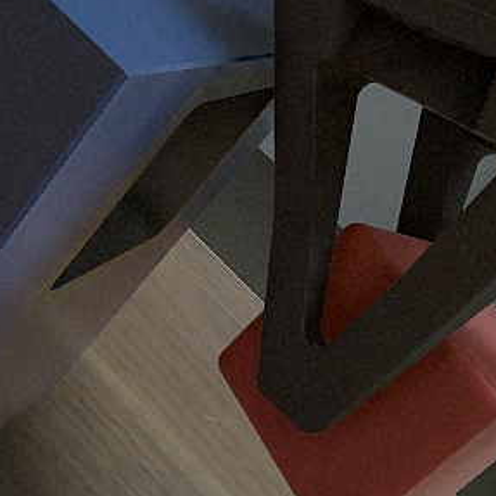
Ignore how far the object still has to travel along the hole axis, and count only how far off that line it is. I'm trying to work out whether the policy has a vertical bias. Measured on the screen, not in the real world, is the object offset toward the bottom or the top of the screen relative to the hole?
Top
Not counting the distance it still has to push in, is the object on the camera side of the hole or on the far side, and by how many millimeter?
On the far side, 19.5 mm.
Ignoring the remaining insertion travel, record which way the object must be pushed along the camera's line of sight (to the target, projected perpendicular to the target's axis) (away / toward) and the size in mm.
Toward, 19.5 mm
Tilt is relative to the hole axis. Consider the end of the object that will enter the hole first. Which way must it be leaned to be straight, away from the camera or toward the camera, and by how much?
Toward the camera, 22.9°
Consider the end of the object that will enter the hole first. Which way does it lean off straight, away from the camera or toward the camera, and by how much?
Away from the camera, 22.9°
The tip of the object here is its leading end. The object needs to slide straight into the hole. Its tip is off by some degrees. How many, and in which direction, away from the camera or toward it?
22.9 degrees, away from the camera.
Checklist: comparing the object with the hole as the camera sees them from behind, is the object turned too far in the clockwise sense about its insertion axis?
Yes
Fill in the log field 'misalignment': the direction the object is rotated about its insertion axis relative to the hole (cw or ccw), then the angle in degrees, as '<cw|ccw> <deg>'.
cw 3.6
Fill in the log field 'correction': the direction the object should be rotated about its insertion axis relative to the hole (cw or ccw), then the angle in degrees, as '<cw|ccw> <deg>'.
ccw 3.6
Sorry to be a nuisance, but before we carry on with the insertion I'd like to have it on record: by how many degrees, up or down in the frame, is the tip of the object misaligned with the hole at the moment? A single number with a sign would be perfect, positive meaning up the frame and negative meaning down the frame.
+9.6°
